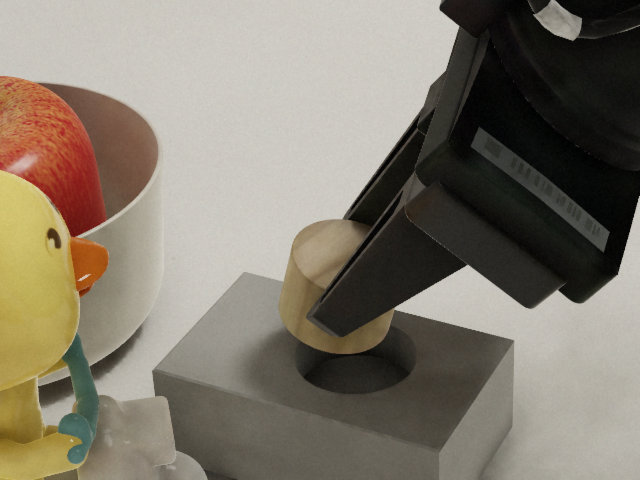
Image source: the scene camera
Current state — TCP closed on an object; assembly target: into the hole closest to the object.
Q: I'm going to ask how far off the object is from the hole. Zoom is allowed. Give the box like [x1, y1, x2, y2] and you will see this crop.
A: [250, 170, 560, 480]
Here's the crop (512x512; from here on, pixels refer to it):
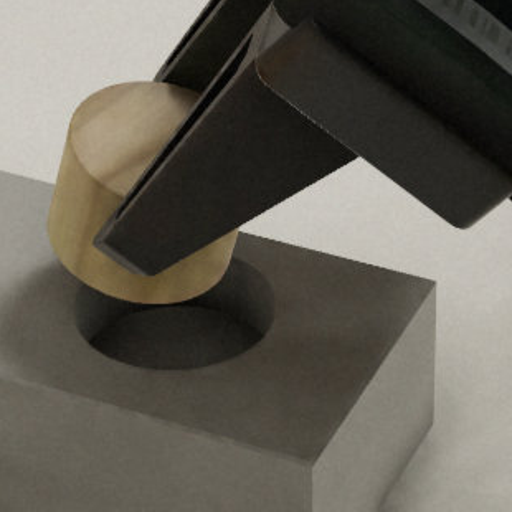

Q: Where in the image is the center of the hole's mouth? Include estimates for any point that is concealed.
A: (174, 306)

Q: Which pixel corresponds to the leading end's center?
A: (138, 238)

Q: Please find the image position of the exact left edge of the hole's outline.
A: (72, 311)

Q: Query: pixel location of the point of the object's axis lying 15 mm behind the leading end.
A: (156, 172)

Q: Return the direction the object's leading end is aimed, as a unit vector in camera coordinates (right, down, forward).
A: [-0.19, 0.74, 0.64]

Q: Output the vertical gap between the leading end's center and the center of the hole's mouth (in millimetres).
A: 11.9

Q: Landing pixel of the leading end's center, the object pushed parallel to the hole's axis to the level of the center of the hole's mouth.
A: (141, 295)

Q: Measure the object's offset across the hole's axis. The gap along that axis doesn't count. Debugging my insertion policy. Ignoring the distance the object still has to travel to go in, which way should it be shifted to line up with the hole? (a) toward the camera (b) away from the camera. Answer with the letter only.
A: a

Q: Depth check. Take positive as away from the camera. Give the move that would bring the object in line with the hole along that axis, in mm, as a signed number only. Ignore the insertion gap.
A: -3.6

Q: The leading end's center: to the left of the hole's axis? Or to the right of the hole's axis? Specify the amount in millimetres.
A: 5.5 mm left

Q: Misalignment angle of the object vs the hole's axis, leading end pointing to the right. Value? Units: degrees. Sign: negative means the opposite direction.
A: -13

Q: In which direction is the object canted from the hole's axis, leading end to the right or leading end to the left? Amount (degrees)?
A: 13° left

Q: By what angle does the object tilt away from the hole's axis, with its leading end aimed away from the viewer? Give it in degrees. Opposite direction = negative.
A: 8

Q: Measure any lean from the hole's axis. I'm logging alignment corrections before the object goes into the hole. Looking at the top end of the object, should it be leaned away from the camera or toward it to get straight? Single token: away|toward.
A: away

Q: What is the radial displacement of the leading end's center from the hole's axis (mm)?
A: 6.6
